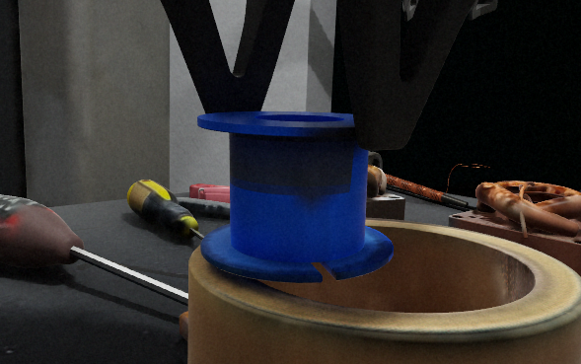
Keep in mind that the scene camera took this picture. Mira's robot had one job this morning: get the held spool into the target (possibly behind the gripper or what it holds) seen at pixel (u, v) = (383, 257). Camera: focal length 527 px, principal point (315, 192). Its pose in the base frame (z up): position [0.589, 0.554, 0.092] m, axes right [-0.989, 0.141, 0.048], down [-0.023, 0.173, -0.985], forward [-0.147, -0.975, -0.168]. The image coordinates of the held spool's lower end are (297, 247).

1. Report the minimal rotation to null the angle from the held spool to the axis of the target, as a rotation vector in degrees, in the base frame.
[2, -2, 0]

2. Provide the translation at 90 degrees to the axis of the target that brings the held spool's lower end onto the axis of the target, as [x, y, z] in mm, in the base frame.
[-24.4, -3.3, 0.0]

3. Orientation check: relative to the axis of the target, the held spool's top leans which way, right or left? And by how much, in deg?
1 degree left

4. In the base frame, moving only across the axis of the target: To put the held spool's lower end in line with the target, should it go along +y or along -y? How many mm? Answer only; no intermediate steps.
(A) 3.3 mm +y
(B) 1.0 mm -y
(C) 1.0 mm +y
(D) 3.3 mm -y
D

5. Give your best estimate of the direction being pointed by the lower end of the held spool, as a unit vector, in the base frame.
[-0.03, -0.04, -1.00]

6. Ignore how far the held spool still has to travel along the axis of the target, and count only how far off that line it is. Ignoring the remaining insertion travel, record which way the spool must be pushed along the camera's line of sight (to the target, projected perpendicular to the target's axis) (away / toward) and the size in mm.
Away, 8.3 mm

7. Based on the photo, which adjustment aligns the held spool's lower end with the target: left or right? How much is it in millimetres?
23.2 mm right

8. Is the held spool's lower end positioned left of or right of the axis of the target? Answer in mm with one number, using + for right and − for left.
-23.2

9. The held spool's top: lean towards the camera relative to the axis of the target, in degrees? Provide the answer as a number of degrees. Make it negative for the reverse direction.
3

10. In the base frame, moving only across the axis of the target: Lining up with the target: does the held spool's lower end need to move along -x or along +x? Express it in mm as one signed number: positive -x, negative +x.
24.4
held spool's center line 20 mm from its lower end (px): (299, 172)
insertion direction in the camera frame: [-0.05, 0.98, 0.17]
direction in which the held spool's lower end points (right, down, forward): [-0.03, 0.98, 0.21]
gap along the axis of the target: 3.6 mm
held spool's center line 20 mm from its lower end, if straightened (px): (301, 172)
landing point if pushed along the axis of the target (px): (297, 260)
